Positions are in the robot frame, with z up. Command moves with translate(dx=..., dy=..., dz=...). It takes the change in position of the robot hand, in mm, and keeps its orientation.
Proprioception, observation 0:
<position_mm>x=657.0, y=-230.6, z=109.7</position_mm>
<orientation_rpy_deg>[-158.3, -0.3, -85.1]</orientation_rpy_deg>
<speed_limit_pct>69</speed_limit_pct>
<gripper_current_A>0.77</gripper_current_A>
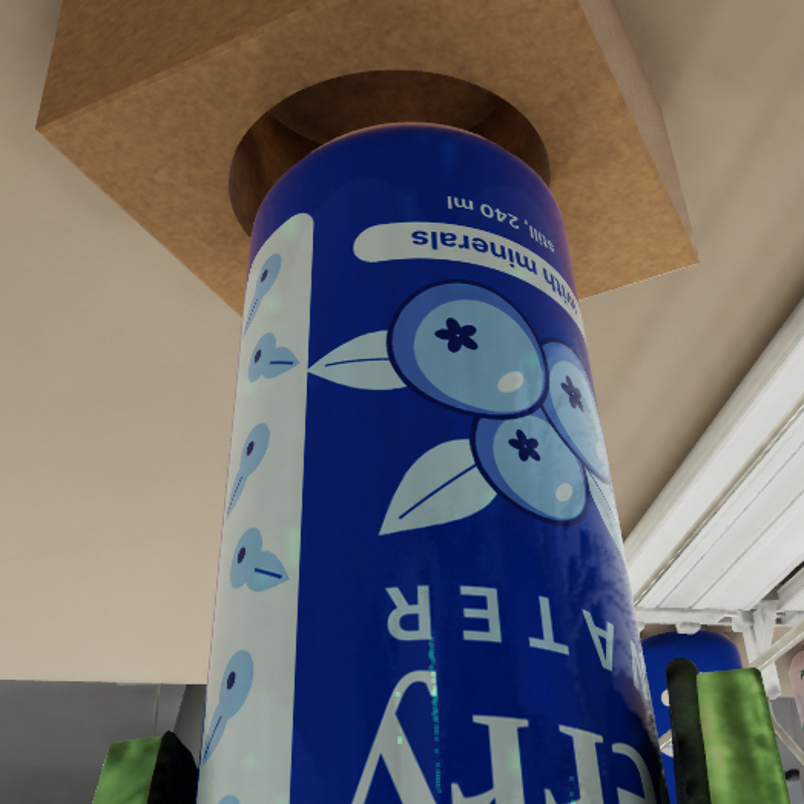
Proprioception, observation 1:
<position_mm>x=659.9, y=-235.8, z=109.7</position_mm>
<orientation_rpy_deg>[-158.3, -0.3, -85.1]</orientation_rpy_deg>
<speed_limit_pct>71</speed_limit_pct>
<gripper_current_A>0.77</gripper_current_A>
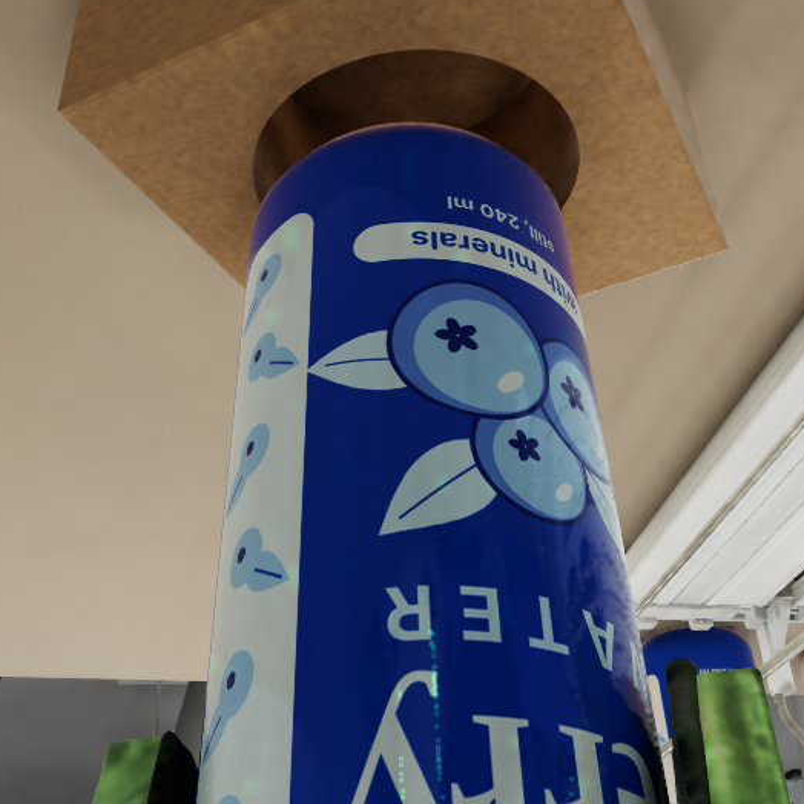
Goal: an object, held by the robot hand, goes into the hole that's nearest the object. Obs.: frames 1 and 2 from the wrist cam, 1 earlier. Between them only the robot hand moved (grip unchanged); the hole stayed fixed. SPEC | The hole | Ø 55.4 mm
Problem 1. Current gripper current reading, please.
0.77 A
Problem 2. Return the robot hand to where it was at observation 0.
translate(dx=-2.9, dy=5.2, dz=0.0)
